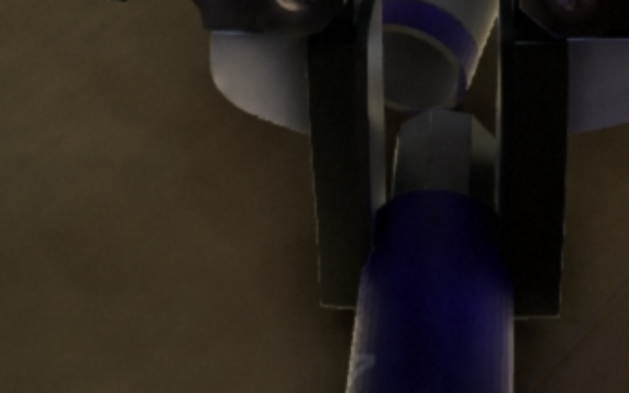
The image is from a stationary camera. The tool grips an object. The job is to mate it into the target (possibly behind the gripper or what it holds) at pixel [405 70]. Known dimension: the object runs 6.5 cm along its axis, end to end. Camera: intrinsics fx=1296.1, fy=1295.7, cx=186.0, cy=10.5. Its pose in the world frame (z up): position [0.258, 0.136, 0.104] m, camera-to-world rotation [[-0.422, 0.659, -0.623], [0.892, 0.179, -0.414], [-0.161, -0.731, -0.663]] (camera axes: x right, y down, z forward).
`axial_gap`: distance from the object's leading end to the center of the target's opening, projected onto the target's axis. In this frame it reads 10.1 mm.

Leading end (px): [444, 146]
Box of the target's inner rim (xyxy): [355, 31, 457, 108]
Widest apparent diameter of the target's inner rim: 108 px
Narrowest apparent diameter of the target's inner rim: 69 px
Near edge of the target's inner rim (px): [418, 37]
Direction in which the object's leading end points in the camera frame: [0.20, -0.58, 0.79]
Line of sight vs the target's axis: 49.3°
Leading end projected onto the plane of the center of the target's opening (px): [466, 93]
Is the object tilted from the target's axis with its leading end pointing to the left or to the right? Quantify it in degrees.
Left, 11.5°
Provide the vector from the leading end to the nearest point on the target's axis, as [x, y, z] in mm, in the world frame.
[0.0, -8.7, 2.2]
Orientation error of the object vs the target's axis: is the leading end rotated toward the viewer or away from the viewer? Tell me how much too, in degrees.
Away, 11.9°
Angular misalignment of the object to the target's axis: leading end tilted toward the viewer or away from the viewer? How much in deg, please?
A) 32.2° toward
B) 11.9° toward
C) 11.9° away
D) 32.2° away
C
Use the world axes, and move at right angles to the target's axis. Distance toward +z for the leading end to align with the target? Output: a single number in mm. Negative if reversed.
+2.2
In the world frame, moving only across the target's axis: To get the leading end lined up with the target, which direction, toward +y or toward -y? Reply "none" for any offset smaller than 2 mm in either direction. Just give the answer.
-y
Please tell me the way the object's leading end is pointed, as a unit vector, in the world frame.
[-0.96, -0.25, -0.13]
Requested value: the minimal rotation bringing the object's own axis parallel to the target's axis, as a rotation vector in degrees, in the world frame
[0, 8, -15]
